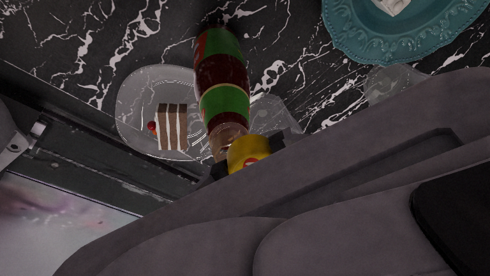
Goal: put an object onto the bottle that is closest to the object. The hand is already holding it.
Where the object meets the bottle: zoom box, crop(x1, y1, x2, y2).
crop(200, 70, 310, 180)
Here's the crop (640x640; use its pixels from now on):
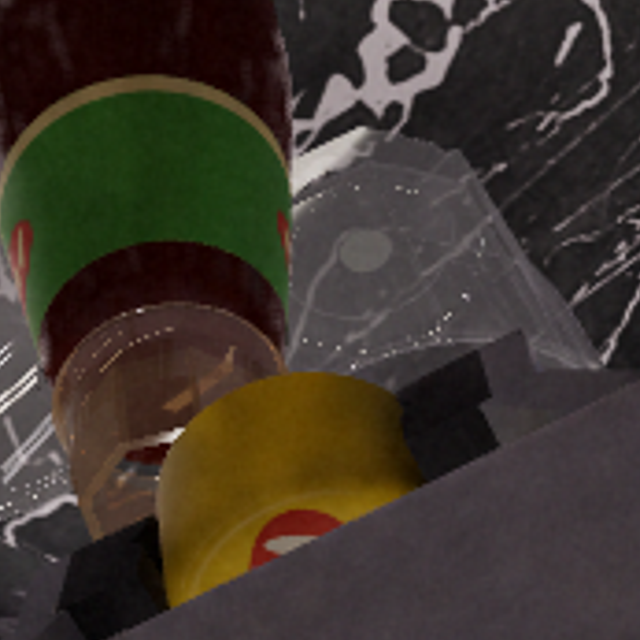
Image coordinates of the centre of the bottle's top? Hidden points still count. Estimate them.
(186, 505)
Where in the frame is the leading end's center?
(298, 487)
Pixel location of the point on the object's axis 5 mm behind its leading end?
(305, 517)
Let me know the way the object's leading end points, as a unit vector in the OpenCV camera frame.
[-0.11, -0.58, 0.81]
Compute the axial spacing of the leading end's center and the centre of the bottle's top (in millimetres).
11
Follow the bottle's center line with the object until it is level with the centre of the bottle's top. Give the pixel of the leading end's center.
(284, 421)
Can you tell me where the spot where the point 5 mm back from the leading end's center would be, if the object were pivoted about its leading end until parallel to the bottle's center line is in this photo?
(305, 519)
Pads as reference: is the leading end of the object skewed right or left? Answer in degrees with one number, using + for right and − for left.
0
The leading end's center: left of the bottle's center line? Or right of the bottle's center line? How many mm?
13 mm right
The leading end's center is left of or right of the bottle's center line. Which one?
Right
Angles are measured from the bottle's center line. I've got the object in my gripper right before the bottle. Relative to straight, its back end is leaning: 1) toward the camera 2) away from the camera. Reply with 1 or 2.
1
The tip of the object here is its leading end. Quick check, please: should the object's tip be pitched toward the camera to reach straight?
Yes
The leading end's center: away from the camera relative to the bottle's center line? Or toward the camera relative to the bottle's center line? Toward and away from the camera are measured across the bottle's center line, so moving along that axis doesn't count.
Toward
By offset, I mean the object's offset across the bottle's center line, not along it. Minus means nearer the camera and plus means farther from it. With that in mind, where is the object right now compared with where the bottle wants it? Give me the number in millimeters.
-10 mm
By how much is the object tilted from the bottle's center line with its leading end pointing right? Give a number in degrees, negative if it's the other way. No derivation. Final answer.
0
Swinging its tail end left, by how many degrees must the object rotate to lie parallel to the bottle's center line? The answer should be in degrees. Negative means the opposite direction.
0
